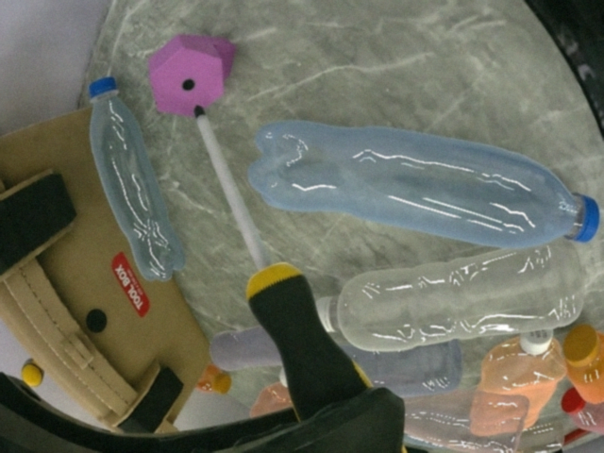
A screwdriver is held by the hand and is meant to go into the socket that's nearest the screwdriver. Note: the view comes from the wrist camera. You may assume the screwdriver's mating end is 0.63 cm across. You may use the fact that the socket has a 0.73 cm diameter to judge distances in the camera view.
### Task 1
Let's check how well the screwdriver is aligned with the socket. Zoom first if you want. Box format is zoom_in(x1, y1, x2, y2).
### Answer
zoom_in(160, 50, 260, 150)
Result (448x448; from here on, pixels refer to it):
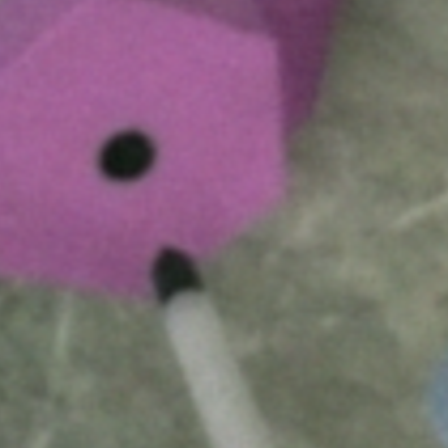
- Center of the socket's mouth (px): (127, 156)
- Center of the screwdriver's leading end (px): (165, 251)
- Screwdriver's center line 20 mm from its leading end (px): (204, 352)
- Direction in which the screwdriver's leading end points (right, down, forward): [-0.45, -0.82, 0.35]
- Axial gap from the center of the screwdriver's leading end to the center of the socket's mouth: 23.8 mm
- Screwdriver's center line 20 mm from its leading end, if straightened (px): (198, 341)
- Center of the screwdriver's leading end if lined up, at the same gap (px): (157, 240)
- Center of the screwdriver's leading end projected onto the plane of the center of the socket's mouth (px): (134, 166)
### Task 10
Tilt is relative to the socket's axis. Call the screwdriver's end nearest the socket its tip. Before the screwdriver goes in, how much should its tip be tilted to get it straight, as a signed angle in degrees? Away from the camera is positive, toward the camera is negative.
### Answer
+5°
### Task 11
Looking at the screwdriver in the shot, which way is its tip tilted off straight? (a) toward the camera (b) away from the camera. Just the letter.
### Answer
a
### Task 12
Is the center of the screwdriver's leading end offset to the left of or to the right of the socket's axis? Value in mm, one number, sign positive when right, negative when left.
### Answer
0.4
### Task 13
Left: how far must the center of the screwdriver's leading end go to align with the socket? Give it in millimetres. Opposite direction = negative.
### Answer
0.4
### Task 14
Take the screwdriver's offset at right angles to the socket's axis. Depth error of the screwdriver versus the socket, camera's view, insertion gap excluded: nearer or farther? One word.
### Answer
farther
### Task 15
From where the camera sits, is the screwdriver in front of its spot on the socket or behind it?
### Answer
behind
